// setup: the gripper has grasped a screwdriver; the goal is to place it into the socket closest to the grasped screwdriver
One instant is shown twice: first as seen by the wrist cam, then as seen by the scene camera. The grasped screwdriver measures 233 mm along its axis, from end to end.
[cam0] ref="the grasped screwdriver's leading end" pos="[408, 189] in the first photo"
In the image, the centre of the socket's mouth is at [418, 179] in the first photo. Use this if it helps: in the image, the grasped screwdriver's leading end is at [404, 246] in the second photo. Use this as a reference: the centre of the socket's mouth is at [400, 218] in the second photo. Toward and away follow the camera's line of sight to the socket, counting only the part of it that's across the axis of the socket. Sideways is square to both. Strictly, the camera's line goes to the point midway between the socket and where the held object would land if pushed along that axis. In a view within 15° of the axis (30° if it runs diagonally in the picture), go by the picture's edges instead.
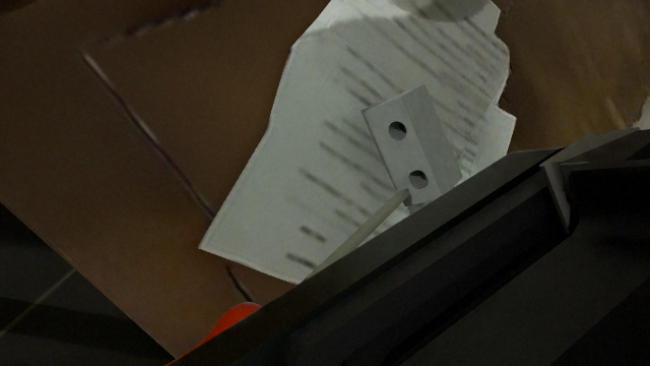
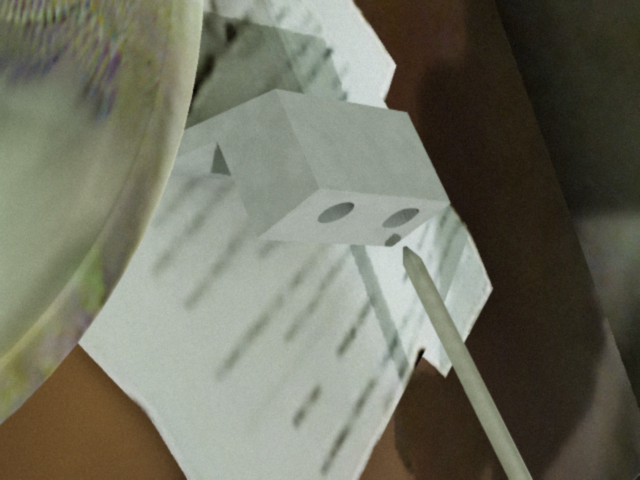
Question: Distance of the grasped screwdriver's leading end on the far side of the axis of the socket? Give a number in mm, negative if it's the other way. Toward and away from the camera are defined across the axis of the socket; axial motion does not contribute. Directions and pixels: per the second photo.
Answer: 3.6
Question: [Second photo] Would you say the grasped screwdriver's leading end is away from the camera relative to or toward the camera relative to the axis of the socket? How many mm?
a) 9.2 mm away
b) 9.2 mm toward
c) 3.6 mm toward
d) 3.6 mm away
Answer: d
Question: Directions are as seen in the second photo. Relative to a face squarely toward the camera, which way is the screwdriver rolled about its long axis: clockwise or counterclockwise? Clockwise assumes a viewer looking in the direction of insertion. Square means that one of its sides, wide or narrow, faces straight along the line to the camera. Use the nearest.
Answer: Counterclockwise
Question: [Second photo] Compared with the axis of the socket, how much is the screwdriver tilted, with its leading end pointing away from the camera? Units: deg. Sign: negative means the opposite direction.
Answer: 0
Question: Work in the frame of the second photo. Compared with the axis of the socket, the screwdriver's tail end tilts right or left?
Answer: Right
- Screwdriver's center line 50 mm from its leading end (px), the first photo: [364, 231]
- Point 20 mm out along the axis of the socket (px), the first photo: [402, 194]
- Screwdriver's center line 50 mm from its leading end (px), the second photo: [480, 399]
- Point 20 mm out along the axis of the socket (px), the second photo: [428, 278]
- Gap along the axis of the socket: 7.2 mm
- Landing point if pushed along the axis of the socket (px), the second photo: [394, 225]
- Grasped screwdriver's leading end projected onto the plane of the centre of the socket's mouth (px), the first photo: [413, 184]
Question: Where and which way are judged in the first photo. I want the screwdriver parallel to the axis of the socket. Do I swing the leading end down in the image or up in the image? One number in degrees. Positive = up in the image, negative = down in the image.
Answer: -1
